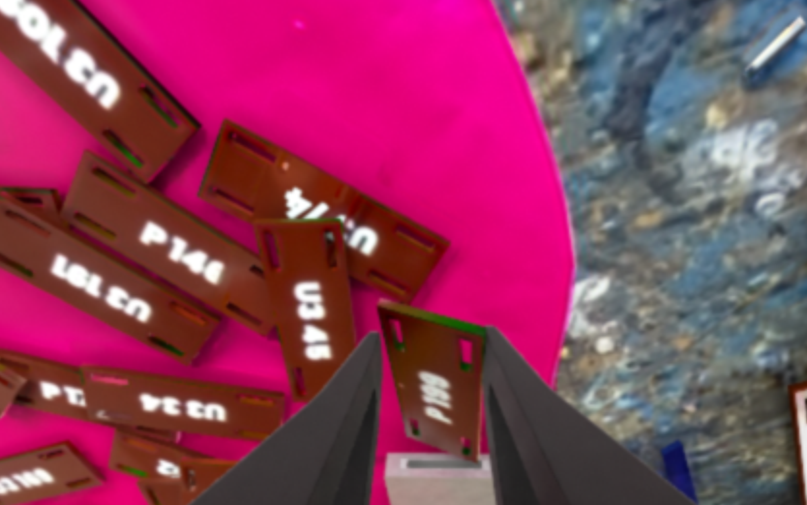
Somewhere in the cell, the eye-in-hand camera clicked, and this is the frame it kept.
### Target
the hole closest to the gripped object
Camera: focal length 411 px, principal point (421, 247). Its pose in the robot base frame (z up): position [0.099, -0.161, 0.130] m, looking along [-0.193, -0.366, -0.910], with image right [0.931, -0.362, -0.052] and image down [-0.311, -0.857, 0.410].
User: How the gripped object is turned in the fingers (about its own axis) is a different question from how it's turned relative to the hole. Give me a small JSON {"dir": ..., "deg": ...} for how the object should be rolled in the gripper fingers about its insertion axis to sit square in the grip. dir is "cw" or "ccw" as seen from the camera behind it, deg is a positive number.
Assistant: {"dir": "ccw", "deg": 21.4}

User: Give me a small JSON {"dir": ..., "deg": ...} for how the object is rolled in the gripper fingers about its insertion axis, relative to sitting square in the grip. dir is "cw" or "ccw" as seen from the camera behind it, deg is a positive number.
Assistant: {"dir": "cw", "deg": 21.4}

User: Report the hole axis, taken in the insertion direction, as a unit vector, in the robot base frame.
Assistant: [-0.31, -0.93, -0.20]

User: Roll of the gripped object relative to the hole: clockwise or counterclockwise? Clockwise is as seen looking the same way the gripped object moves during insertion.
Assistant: clockwise

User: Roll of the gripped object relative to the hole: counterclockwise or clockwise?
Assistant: clockwise

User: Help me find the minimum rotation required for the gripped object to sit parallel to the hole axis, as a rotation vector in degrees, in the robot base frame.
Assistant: [-7, 2, 0]

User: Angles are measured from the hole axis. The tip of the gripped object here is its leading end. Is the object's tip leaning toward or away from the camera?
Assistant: It's leaning away from the camera.

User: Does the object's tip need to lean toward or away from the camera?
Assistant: It needs to lean toward the camera.

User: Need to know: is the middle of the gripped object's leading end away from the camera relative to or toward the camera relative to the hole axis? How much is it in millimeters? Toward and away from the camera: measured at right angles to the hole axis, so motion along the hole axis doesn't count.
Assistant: 2.1 mm away

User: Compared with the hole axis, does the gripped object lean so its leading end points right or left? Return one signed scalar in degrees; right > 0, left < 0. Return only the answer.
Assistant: +0.8

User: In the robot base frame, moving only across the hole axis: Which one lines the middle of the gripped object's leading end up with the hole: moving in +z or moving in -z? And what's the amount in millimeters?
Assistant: 2.0 mm +z
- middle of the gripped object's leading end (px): (442, 446)
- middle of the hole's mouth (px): (444, 464)
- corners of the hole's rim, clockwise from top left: (407, 459), (481, 460), (482, 469), (406, 467)
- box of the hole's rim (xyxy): [406, 459, 482, 469]
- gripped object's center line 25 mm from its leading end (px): (439, 416)
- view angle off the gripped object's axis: 21.6°
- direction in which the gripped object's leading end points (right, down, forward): [0.07, 0.73, 0.68]
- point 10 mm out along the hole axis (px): (443, 450)
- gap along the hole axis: 9.4 mm
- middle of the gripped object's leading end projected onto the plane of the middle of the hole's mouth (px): (442, 458)
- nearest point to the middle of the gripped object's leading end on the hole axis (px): (443, 451)
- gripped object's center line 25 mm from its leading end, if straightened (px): (439, 407)
